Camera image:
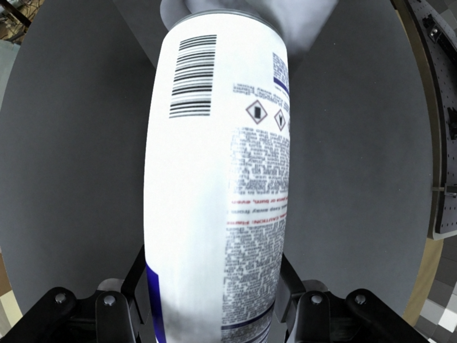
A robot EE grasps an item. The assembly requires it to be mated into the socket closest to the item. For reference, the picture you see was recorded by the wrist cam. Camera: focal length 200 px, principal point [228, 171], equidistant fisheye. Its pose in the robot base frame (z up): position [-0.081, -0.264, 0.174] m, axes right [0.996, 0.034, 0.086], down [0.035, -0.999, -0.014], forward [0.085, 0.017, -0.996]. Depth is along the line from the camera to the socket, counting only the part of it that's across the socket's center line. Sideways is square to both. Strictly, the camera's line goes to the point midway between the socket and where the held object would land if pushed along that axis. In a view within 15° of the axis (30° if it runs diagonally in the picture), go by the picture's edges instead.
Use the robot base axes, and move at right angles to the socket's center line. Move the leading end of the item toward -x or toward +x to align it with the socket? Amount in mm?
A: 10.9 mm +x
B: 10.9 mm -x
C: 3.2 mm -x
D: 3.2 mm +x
B
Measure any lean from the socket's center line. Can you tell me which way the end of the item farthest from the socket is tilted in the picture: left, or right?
Right
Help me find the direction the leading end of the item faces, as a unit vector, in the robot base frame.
[0.01, 1.00, 0.00]
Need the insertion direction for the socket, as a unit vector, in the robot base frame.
[0.35, 0.94, 0.00]
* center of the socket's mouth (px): [211, 29]
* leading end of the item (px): [224, 48]
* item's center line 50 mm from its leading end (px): [218, 147]
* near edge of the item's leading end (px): [249, 12]
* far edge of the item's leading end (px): [209, 73]
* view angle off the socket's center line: 52.8°
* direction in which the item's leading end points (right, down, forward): [0.05, -1.00, 0.02]
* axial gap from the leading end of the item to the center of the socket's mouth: 9.9 mm
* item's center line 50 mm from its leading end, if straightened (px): [179, 138]
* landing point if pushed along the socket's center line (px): [231, 35]
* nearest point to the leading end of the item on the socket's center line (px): [203, 42]
